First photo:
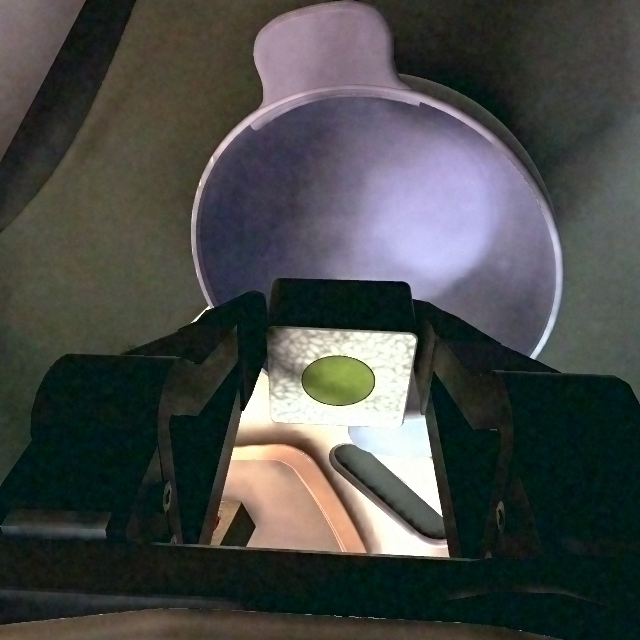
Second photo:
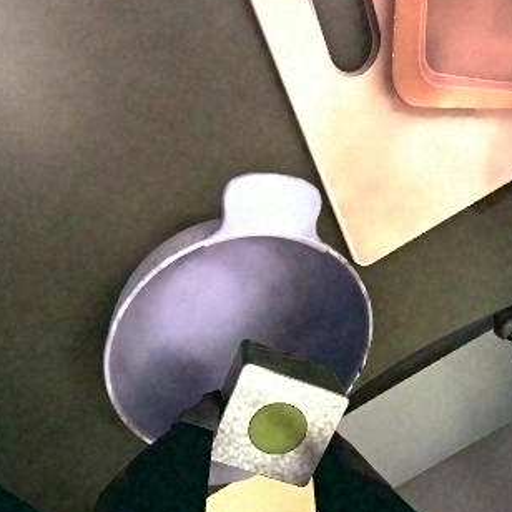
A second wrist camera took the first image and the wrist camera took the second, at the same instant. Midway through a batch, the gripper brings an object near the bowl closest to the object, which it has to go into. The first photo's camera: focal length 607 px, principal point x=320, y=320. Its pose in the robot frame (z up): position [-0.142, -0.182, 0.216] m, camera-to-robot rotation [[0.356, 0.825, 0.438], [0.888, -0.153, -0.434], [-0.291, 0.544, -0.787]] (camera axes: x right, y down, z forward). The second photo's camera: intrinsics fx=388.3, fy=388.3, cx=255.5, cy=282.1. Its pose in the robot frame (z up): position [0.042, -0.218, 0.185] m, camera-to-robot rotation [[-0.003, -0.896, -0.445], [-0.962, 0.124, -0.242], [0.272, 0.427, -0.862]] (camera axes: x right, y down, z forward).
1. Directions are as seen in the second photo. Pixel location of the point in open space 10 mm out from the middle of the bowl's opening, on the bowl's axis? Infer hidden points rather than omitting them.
x=255, y=376
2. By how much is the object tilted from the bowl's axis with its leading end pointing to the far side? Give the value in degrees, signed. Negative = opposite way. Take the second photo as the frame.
15
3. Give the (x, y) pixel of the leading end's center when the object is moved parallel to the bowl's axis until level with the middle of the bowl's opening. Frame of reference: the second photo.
x=253, y=357
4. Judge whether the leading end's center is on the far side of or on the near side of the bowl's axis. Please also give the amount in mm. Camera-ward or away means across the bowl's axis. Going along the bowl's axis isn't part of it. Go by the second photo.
1 mm to the near side
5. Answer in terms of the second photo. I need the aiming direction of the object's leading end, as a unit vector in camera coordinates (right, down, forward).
[-0.08, -0.25, 0.97]
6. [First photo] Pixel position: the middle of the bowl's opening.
x=362, y=279
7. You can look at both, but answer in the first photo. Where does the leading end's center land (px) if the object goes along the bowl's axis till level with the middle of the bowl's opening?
x=359, y=285
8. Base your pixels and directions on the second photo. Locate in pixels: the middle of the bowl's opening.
x=249, y=361
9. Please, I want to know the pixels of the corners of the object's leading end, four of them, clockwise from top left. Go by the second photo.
x=242, y=336, x=334, y=368, x=295, y=448, x=206, y=421
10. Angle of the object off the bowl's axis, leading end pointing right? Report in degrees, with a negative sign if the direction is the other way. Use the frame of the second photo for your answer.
7
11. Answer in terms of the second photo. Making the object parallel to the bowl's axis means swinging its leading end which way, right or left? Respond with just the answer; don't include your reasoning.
Left
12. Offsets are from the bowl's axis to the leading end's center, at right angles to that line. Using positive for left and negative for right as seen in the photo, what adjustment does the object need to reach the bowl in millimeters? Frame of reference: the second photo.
+2 mm
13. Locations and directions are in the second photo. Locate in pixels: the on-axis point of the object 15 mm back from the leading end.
x=275, y=417
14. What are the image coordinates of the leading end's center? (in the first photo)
x=339, y=327
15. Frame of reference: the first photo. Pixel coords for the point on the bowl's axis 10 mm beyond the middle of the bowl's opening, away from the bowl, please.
x=354, y=295
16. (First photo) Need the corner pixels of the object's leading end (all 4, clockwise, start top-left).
x=274, y=273, x=412, y=279, x=397, y=374, x=276, y=369
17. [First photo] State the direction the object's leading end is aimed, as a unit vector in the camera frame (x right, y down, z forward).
[0.04, -0.66, 0.75]
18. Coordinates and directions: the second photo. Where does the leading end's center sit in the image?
x=270, y=394
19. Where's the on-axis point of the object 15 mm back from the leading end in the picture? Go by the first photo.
x=339, y=364
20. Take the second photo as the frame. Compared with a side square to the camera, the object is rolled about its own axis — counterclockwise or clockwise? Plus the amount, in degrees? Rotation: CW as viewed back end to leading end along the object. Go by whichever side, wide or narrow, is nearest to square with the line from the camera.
33° clockwise
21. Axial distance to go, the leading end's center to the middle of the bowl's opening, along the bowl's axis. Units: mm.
24 mm
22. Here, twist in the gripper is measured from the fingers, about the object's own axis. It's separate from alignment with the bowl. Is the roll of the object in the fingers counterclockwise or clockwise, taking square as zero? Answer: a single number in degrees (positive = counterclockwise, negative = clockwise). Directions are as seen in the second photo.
-1
